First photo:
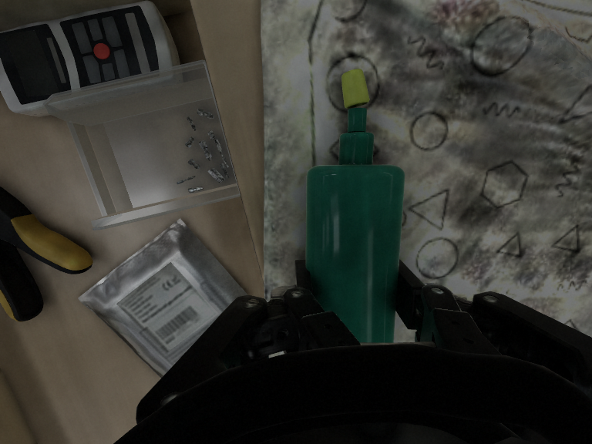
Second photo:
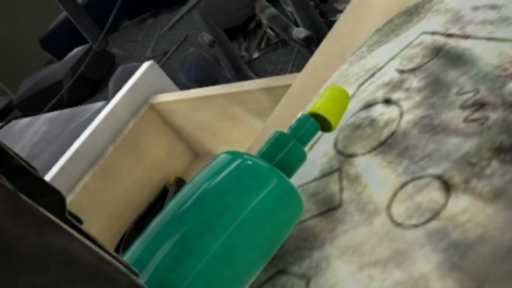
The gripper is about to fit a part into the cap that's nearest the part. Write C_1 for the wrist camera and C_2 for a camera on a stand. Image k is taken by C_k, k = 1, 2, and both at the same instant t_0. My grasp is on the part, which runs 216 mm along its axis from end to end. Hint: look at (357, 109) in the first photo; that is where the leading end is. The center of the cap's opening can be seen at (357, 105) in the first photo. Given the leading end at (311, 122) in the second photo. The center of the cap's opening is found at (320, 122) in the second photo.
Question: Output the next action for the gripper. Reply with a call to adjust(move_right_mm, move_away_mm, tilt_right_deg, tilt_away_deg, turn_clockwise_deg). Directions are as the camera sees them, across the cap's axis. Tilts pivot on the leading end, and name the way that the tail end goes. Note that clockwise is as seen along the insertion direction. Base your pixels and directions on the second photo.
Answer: adjust(2.8, 0.7, 7, -10, 0)
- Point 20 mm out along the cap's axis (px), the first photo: (364, 147)
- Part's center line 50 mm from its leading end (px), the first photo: (353, 215)
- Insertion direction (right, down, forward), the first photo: [-0.21, -0.95, -0.21]
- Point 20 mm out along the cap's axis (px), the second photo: (292, 165)
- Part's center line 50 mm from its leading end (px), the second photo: (217, 230)
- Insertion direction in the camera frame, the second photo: [0.51, -0.74, 0.44]
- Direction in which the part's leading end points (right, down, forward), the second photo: [0.64, -0.72, 0.27]
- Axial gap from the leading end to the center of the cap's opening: 2.2 mm
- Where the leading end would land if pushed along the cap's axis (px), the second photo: (313, 117)
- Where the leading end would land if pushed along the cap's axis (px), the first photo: (356, 104)

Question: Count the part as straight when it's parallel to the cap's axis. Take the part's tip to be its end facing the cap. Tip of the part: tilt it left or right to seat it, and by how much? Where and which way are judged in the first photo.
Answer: Left by 11.6°
